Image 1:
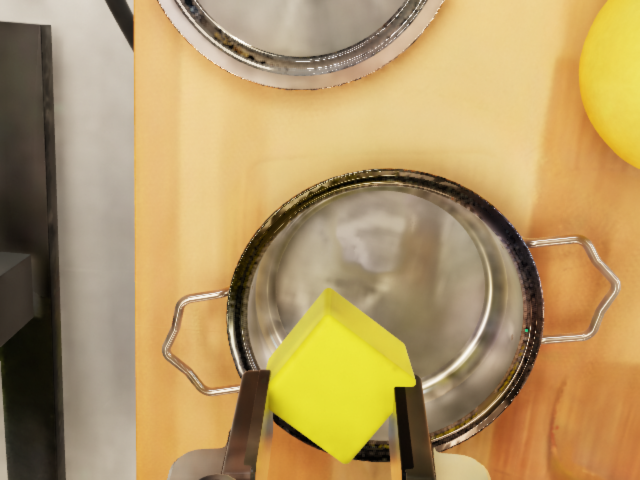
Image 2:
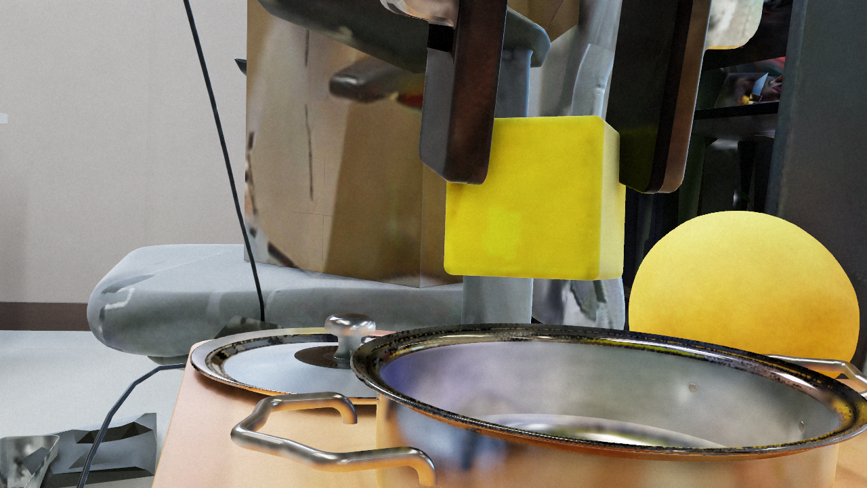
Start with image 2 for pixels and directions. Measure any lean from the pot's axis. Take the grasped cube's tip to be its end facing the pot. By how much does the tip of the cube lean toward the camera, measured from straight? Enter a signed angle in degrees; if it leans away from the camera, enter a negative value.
5°
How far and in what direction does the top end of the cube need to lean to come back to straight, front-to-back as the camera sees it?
5° toward the camera
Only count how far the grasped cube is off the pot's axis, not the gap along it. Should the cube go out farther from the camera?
Yes
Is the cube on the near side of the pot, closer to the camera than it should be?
Yes
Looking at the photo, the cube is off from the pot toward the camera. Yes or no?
Yes
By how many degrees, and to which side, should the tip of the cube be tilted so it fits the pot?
2° to the left
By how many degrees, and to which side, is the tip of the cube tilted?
2° to the right
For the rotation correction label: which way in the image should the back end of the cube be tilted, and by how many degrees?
Right, 2°
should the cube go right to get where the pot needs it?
yes
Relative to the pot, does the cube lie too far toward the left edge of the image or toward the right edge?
It lies too far toward the left edge.
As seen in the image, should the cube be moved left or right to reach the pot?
Right
